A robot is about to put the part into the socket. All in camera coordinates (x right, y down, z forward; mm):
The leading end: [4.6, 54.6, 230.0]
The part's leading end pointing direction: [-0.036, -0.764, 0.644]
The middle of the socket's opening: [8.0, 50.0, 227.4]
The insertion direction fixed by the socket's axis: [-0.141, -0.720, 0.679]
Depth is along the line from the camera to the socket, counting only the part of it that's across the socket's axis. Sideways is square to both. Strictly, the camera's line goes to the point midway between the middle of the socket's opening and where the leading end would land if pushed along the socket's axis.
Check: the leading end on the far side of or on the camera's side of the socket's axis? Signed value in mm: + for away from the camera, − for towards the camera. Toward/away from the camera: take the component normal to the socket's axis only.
+4.6

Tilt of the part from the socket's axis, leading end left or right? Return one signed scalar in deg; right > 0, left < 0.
+6.4

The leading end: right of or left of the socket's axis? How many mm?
4.2 mm left

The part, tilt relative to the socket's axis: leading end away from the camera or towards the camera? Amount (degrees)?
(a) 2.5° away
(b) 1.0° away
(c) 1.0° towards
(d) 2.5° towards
d
